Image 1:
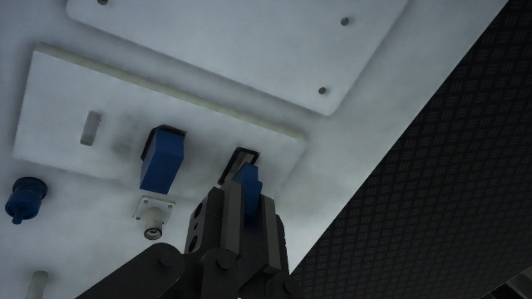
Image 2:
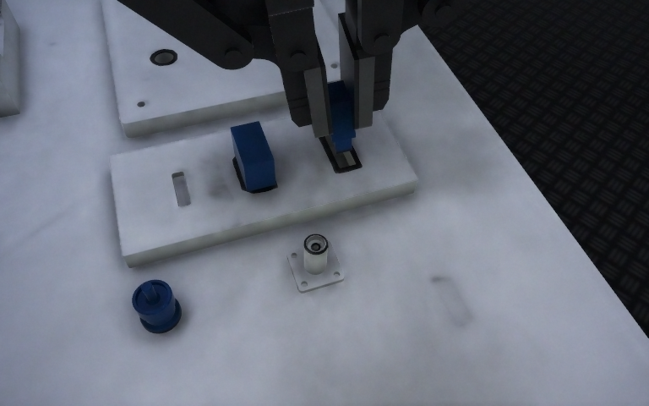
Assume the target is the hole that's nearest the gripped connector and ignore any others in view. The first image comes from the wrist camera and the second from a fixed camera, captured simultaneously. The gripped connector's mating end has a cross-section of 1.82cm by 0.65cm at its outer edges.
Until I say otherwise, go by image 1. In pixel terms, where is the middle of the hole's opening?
(238, 168)

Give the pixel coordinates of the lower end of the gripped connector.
(241, 177)

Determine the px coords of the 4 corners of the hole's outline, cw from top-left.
(240, 151), (255, 155), (237, 185), (223, 181)

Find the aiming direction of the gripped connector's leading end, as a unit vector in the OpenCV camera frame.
[-0.02, -0.62, 0.78]

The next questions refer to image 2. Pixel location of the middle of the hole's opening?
(340, 149)

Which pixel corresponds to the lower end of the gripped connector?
(338, 134)

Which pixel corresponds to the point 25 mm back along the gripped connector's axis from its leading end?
(335, 93)

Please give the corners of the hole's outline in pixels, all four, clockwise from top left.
(323, 135), (340, 131), (357, 164), (339, 168)

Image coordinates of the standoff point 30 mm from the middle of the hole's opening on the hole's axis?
(344, 94)

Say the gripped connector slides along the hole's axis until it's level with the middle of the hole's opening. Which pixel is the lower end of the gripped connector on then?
(337, 147)

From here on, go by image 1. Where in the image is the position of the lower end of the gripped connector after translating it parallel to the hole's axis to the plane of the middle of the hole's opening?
(239, 166)

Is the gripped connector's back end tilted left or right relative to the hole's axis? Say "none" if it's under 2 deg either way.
left

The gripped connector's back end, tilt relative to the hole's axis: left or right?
left

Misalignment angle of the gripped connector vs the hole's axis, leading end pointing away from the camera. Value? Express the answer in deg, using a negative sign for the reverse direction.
-0.4

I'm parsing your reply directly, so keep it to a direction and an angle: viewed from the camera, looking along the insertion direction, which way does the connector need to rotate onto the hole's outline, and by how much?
counterclockwise 5.7°

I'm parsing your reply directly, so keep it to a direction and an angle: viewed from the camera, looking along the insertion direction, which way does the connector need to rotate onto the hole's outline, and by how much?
counterclockwise 5.7°

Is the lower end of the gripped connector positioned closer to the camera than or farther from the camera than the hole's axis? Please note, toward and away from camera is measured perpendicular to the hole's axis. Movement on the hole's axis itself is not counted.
closer

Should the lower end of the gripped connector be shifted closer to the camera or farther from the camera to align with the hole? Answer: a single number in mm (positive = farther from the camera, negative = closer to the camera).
1.5

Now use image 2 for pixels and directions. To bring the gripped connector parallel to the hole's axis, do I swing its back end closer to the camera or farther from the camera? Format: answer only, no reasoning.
farther
